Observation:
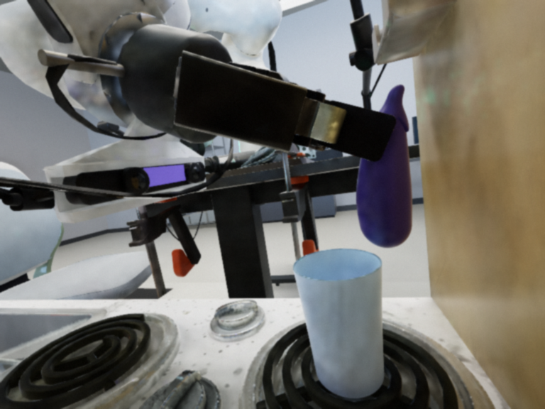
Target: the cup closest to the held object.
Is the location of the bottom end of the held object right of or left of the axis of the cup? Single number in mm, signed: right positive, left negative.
+29.0
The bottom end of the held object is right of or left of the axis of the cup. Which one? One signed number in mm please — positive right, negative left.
+29.0
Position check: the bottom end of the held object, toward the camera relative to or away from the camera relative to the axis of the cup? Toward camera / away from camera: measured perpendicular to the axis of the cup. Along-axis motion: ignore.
away
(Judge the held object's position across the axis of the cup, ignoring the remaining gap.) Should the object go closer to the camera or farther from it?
Closer
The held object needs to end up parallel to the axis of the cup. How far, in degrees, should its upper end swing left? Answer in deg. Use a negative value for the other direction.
+5
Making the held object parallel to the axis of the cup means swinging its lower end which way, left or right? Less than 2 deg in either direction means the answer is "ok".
right
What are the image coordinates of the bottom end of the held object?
(386, 246)
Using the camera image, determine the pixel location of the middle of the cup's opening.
(335, 262)
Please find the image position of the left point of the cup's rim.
(295, 263)
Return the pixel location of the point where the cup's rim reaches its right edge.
(380, 260)
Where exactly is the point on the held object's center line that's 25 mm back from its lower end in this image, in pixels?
(386, 205)
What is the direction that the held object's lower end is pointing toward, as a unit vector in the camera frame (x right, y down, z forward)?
[0.07, 0.99, 0.13]
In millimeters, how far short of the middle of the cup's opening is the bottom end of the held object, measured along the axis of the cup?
1.1 mm
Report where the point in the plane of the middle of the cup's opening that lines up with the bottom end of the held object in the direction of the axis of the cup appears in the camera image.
(386, 248)
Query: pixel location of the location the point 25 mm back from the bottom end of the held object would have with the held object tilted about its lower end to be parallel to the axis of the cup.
(382, 205)
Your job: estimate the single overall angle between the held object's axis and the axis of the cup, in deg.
5
